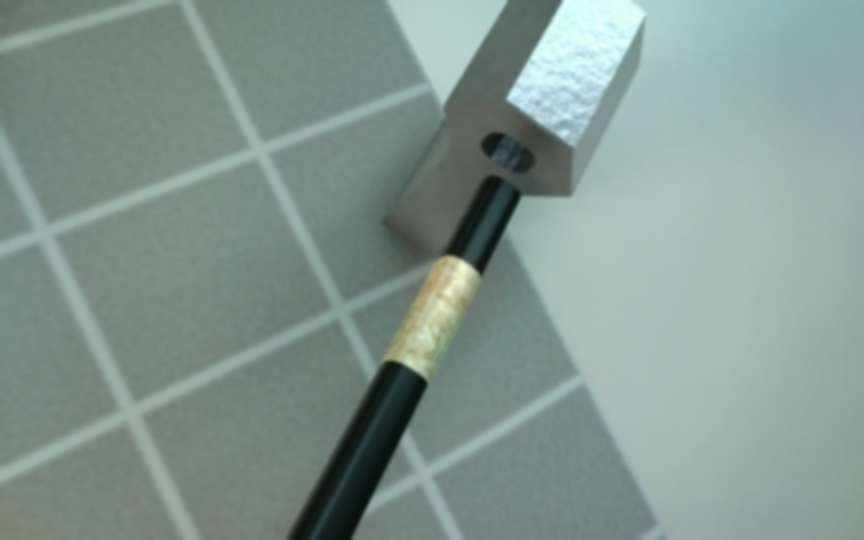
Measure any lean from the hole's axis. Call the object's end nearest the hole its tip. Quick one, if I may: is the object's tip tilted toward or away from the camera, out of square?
Away

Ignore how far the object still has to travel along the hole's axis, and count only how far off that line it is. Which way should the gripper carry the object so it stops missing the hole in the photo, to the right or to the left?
It should carry it to the left.

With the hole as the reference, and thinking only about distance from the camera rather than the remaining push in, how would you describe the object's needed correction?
Closer to the camera

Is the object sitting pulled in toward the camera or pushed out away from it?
Pushed out away from the camera, 1.5 mm.

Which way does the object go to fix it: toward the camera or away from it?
Toward the camera, 1.5 mm.
